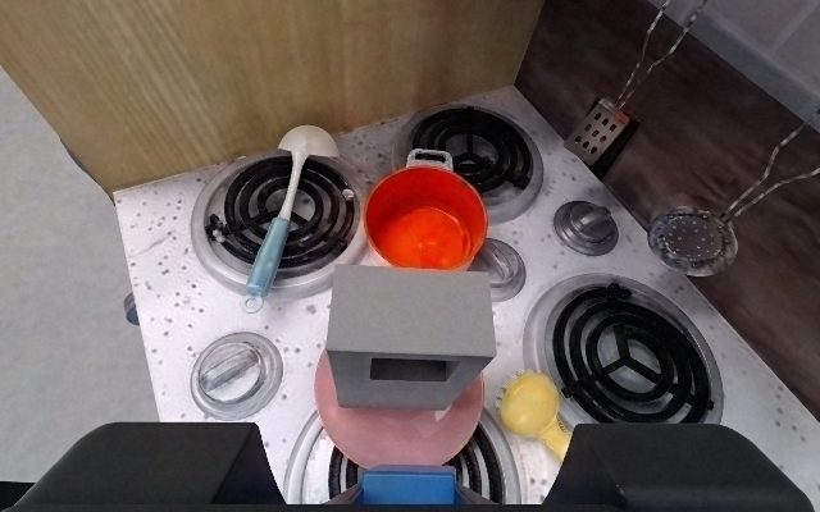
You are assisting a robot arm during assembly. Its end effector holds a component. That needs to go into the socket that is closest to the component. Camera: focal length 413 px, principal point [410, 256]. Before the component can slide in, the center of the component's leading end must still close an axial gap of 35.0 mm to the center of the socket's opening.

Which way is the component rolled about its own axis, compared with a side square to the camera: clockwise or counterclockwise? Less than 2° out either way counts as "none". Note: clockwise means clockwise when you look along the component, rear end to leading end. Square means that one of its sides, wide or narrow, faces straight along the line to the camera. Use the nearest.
Counterclockwise
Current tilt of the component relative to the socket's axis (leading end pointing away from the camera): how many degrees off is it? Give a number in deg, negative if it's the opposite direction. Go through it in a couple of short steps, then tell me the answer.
If it were straight, the component would be seen about 87° from end-on
It's seen about 95° from end-on
Its rear end leans 95 - 87 = 8° away from the camera, so its leading end points toward the camera
So: -8
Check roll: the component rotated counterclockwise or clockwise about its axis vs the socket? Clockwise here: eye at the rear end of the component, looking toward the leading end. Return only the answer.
Counterclockwise
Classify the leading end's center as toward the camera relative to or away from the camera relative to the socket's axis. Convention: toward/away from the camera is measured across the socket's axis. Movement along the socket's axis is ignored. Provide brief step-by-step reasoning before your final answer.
Leading end at [412, 467], socket at [411, 371]
Gap along the axis ≈ 35.0 mm
Pushed straight in, it lands at [412, 368]
Its miss has a component of 2.5 px toward the camera
Scale that way ≈ 0.68 px/mm
Offset = 2.5 / 0.68 = 3.7 mm
So: Toward
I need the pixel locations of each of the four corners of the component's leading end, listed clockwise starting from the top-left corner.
[361, 470], [377, 463], [455, 465], [455, 473]
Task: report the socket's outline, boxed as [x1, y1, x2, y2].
[369, 357, 460, 382]
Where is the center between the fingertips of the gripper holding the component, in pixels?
[405, 493]
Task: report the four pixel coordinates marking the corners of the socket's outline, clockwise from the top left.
[371, 357], [460, 361], [445, 382], [369, 379]
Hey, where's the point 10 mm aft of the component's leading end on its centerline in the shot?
[412, 500]
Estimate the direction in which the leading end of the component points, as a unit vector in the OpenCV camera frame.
[0.01, -0.92, 0.38]
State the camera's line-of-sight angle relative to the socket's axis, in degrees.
75°
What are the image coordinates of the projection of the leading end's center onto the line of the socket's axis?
[411, 468]
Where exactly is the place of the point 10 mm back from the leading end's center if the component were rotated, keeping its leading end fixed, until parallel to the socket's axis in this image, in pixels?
[412, 500]
